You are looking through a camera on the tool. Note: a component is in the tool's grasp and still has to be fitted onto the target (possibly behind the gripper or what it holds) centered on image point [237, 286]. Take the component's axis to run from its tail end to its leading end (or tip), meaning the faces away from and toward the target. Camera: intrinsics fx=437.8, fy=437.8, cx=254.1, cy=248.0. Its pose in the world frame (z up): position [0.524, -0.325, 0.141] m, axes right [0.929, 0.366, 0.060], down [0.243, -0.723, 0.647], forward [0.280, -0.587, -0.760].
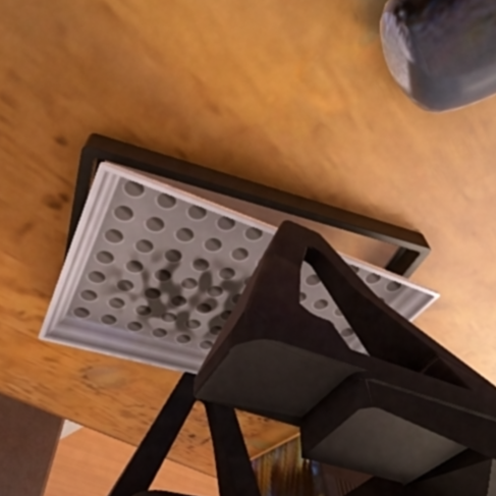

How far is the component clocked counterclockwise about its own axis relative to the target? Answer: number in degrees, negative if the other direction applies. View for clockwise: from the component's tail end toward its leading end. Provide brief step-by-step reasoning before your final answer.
Across its leading end, its midline runs from (84,247) to (359,334)
Matched to the target, that would run from (79,262) to (368,323)
So it's rolled about 7° clockwise
Answer: -7
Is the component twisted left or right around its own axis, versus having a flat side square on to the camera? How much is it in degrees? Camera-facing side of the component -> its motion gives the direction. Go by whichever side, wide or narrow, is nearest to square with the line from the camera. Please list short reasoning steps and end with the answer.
Across its leading end, its midline runs from (84,247) to (359,334)
Square to the camera, that would run from (84,307) to (388,285)
So it's rolled about 30° right
Answer: right, 30°
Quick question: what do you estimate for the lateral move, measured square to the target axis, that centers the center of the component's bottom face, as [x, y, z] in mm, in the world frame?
[1.8, -6.3, 0.0]
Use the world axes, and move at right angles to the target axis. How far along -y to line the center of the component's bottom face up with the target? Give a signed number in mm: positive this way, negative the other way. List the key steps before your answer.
Move right ≈ -0.7 mm, along [0.93, 0.37, 0.00]
Move farther from the camera ≈ 6.5 mm, along [0.37, -0.93, 0.00]
y: -0.7 × 0.37 + 6.5 × -0.93 = -6.3 mm
Answer: +6.3
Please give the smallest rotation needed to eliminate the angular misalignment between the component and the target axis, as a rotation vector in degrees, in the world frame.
[0, -1, 0]
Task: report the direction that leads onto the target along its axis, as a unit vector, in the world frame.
[0.00, 0.00, -1.00]
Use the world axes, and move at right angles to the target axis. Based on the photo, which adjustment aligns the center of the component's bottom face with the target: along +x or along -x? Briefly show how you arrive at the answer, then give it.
Move right ≈ -0.7 mm, along [0.93, 0.37, 0.00]
Move farther from the camera ≈ 6.5 mm, along [0.37, -0.93, 0.00]
x: -0.7 × 0.93 + 6.5 × 0.37 = 1.8 mm
Answer: +x
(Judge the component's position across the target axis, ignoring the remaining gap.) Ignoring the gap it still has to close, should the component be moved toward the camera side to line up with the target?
No
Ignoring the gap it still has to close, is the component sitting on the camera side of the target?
Yes
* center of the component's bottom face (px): (239,296)
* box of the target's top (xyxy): [53, 143, 435, 372]
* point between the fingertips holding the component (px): (246,306)
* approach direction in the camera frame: [-0.06, -0.65, 0.76]
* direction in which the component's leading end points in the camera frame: [-0.08, -0.65, 0.76]
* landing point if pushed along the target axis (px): (238,275)
